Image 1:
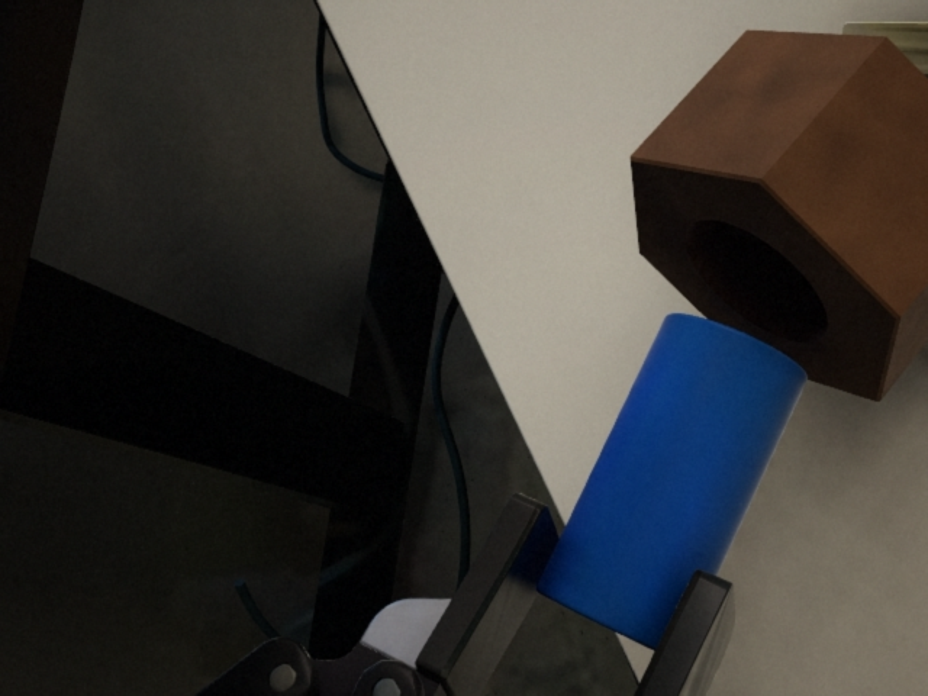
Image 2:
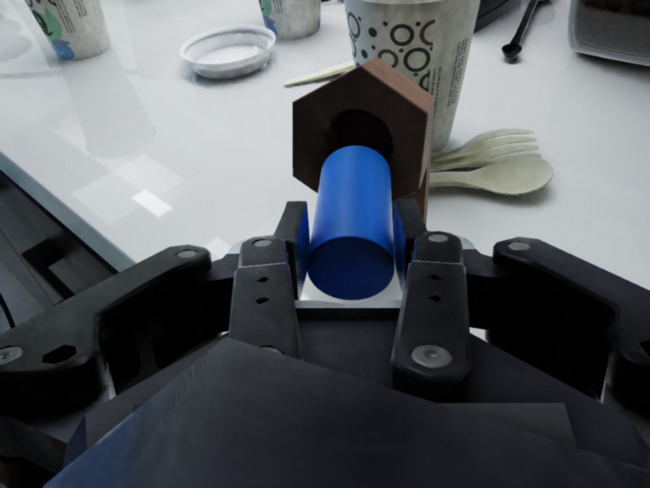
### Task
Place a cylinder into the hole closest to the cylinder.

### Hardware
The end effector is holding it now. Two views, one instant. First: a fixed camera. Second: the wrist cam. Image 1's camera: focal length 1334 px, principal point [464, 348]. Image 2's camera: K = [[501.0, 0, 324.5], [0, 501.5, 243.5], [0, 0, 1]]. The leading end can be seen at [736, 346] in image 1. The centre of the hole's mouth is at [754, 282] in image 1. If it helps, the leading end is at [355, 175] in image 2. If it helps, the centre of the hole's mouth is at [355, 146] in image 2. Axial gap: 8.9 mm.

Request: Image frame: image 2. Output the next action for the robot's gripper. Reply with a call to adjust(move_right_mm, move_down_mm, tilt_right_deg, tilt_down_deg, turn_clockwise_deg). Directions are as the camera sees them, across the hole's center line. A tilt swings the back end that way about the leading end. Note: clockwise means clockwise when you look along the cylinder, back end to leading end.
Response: adjust(-2.2, -10.1, -11, -14, 0)
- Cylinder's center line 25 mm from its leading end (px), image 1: [682, 462]
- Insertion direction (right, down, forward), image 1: [0.65, -0.71, 0.25]
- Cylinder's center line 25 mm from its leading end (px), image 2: [354, 210]
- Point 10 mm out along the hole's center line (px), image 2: [350, 153]
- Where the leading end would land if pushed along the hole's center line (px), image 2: [359, 169]
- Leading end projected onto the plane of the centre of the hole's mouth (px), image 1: [763, 314]

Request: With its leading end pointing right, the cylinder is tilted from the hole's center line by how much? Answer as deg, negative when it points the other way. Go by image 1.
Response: -15

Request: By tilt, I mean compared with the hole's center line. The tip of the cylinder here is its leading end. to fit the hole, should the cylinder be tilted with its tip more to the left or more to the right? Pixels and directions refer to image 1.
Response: right

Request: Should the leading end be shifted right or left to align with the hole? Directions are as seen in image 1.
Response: Left
